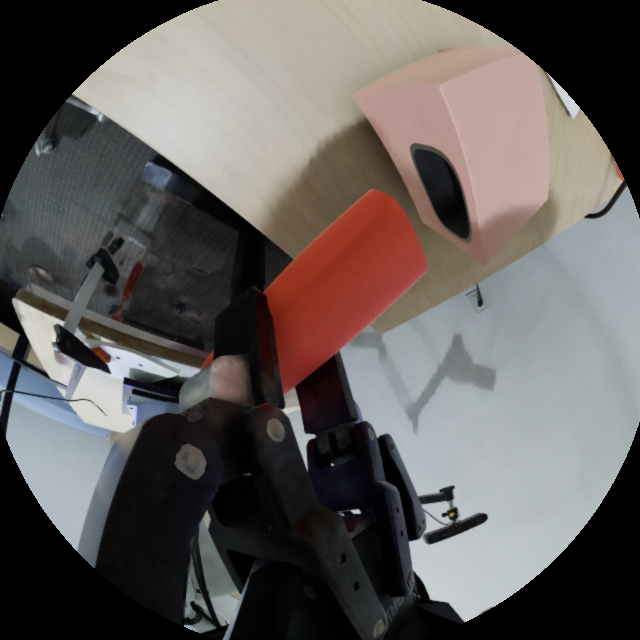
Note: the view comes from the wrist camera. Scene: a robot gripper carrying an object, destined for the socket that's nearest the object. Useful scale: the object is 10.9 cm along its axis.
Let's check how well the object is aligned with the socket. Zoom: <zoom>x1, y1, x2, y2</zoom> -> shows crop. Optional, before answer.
<zoom>200, 90, 560, 450</zoom>
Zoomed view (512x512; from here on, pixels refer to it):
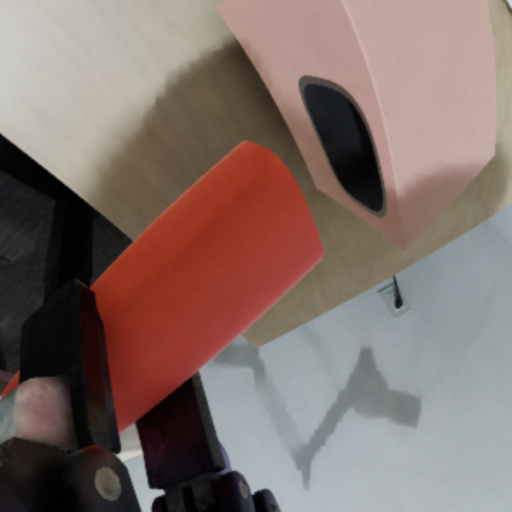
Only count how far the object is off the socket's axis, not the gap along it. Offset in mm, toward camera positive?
2.2 mm
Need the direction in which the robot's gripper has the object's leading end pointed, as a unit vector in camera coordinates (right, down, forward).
[0.72, -0.67, -0.19]
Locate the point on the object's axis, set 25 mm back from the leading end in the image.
(217, 269)
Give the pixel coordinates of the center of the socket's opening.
(347, 152)
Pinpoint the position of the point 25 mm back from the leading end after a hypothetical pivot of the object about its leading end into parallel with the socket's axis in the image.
(215, 266)
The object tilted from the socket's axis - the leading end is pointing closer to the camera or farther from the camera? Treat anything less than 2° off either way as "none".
farther
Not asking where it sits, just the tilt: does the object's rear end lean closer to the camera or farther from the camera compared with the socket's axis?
closer
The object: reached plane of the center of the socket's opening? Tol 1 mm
no
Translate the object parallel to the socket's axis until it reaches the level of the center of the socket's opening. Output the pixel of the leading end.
(351, 151)
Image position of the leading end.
(287, 204)
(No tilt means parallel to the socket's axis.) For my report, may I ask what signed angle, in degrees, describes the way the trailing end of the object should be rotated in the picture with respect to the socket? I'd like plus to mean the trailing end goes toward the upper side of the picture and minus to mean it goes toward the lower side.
+2°
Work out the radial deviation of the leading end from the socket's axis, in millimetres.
2.2
